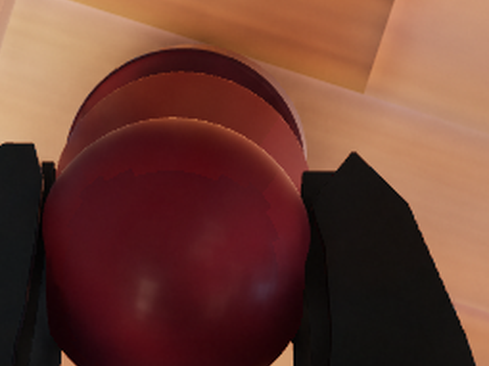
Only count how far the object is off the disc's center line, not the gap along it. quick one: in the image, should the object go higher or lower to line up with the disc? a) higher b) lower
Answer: a
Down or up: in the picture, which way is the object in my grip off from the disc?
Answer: down
